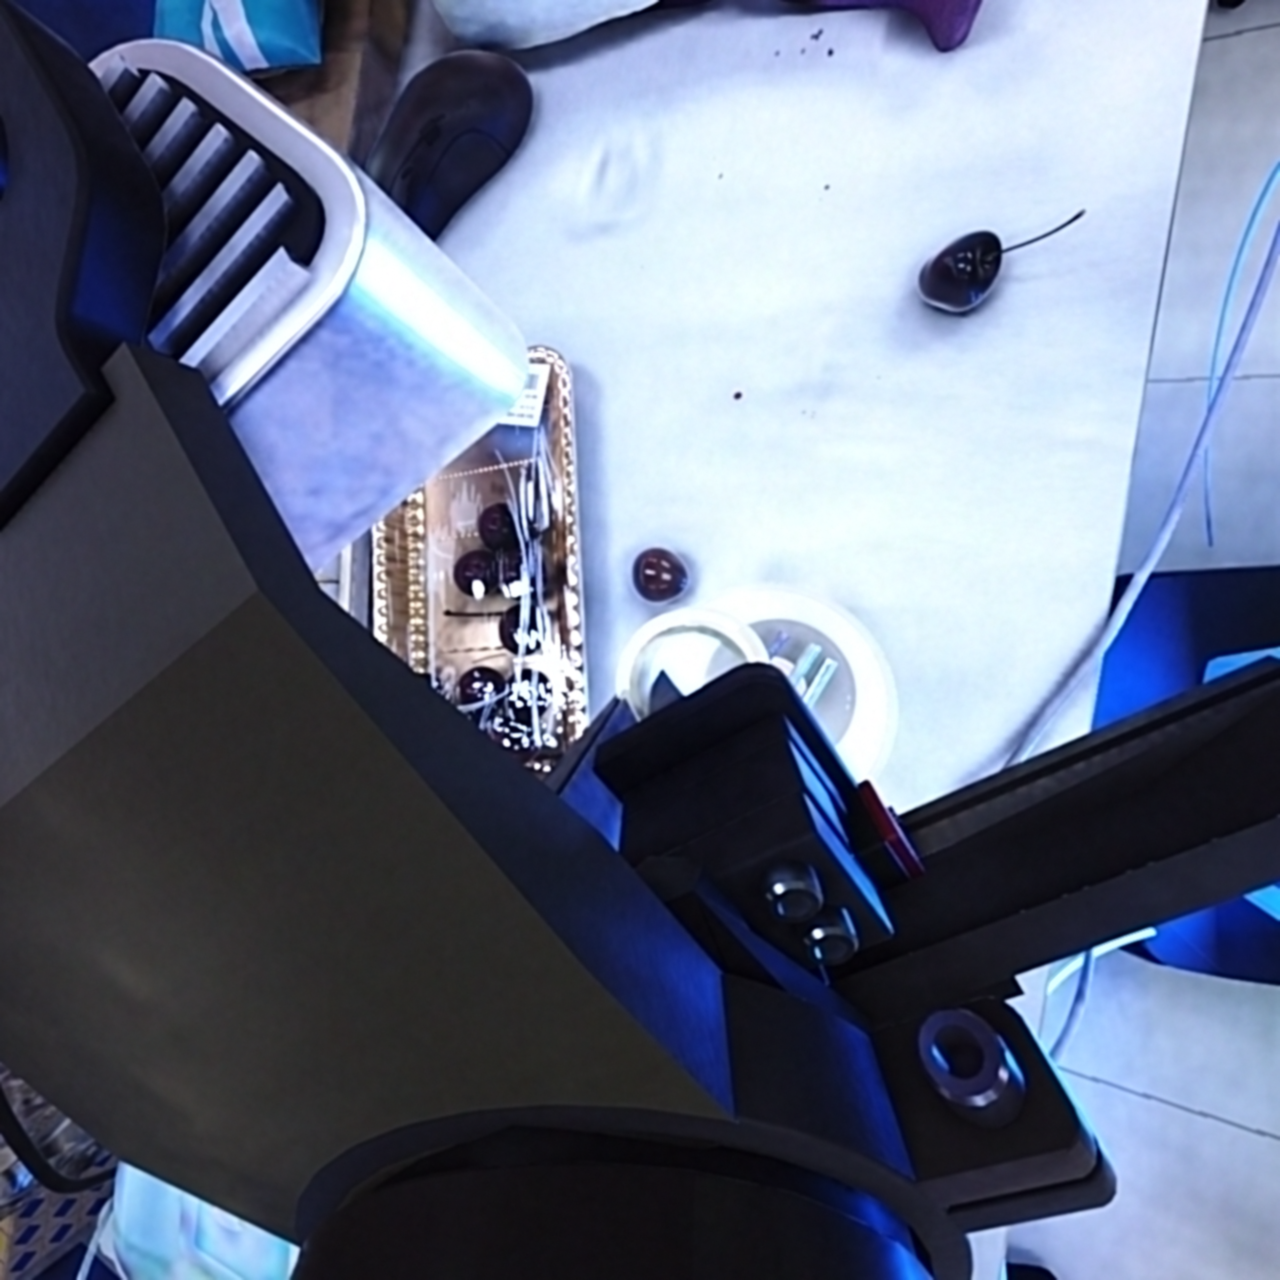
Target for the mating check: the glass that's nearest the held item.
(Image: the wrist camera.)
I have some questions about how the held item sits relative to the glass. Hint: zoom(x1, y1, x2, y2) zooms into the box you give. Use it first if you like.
zoom(410, 410, 990, 990)
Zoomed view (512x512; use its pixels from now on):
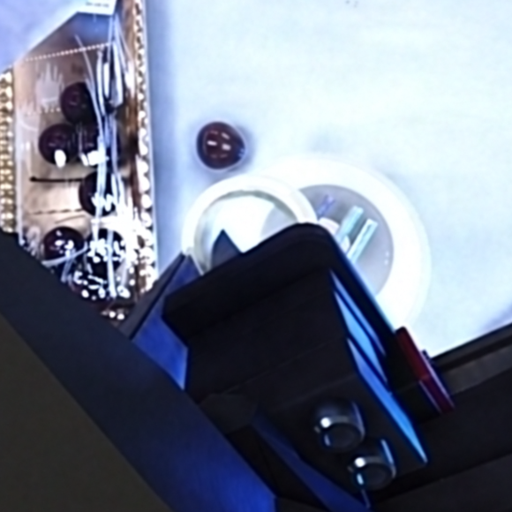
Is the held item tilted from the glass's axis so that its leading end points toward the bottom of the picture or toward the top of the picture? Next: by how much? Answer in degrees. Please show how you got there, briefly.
Leading end at x=255, y=235
10 mm back along its center line: x=251, y=240
If it were straight, that would be at x=248, y=235
The difference has a component of 5.3 px toward the bottom of the picture
At about 3.19 px/mm, that's 5.3 / 3.19 = 1.7 mm
Its tail end leans asin(1.7 / 10) = 10° that way, so its leading end points toward the top of the picture
=> Up, 10°
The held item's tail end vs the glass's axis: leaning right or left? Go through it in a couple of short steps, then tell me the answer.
Leading end at x=255, y=235
10 mm back along its center line: x=251, y=240
If it were straight, that would be at x=248, y=235
The difference has a component of 2.7 px right
At about 3.11 px/mm, that's 2.7 / 3.11 = 0.9 mm
Its tail end leans asin(0.9 / 10) = 5° that way, so its leading end points left
=> Right
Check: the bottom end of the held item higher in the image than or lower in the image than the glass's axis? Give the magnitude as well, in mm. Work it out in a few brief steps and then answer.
Leading end at x=255, y=235, glass at x=306, y=260
Gap along the axis ≈ 16.3 mm
Pushed straight in, it lands at x=264, y=234
Its miss has a component of 25.3 px toward the top of the picture
Scale that way ≈ 2.76 px/mm
Offset = 25.3 / 2.76 = 9.2 mm
=> Higher, 9.2 mm
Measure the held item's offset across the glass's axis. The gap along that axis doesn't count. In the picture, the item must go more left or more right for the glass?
More right
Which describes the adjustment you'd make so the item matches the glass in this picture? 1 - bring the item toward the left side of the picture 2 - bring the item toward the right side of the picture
2
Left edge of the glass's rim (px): x=207, y=257
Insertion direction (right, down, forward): [0.33, 0.05, 0.94]
